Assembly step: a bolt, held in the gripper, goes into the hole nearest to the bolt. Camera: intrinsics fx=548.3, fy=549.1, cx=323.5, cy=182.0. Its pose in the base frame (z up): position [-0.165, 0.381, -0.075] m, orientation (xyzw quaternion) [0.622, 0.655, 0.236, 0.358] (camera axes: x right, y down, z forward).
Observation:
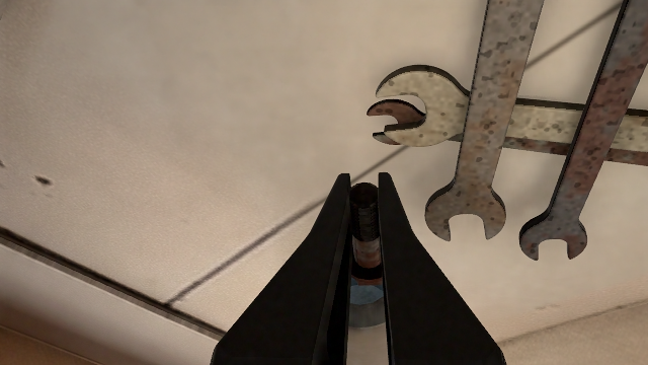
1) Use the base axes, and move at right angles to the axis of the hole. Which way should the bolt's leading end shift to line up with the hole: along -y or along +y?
-y

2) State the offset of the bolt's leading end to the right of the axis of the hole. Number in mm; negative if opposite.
3.6

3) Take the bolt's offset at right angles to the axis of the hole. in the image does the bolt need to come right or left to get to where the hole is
left

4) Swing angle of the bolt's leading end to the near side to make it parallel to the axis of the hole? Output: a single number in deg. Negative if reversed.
1

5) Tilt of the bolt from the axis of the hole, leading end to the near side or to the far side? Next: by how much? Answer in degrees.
Far side, 1°

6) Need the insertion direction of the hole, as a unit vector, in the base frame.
[1.00, 0.06, 0.00]

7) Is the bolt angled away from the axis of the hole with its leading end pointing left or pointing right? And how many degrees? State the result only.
Right, 1°

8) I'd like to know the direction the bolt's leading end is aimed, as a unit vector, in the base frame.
[1.00, 0.07, -0.02]

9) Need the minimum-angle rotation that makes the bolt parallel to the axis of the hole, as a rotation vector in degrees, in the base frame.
[0, -1, -1]

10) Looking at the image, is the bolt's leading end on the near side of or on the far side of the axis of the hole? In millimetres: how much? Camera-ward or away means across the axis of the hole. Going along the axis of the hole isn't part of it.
Far side, 1.8 mm

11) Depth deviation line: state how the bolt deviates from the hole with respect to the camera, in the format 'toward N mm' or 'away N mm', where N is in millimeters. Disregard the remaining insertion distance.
away 1.8 mm
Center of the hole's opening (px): (360, 275)
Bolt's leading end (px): (369, 269)
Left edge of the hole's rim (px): (328, 277)
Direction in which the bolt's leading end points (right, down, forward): [0.11, 0.64, 0.76]
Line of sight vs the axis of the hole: 31°
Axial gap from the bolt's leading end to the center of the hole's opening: 1.3 mm
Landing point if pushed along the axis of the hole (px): (369, 271)
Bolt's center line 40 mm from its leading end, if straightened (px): (366, 198)
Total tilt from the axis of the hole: 2°
